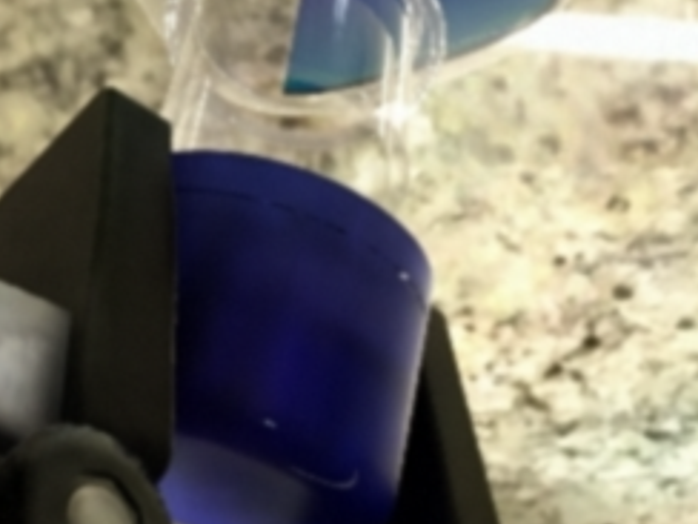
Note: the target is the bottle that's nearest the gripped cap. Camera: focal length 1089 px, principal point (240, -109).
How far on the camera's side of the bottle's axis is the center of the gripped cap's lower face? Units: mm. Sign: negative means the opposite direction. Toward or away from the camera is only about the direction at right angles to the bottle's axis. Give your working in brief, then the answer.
Leading end at (268, 243), bottle at (279, 165)
Gap along the axis ≈ 6.6 mm
Pushed straight on, it lands at (276, 193)
Its miss has a component of 28.4 px away from the camera
Scale that way ≈ 7.53 px/mm
Offset = 28.4 / 7.53 = 3.8 mm
Answer: -3.8
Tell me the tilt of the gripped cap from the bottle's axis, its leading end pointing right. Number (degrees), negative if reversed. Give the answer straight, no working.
5
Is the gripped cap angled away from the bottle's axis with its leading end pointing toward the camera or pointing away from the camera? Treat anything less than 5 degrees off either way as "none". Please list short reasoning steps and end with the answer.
If it were straight, the gripped cap would be seen about 47° from end-on
It's seen about 64° from end-on
Its tail end leans 64 - 47 = 17° away from the camera, so its leading end points toward the camera
Answer: Toward
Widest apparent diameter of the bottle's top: 260 px
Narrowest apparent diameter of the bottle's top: 194 px
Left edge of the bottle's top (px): (152, 140)
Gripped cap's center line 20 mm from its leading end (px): (207, 464)
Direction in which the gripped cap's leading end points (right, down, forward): [0.27, -0.69, 0.68]
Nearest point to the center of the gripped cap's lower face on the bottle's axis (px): (270, 214)
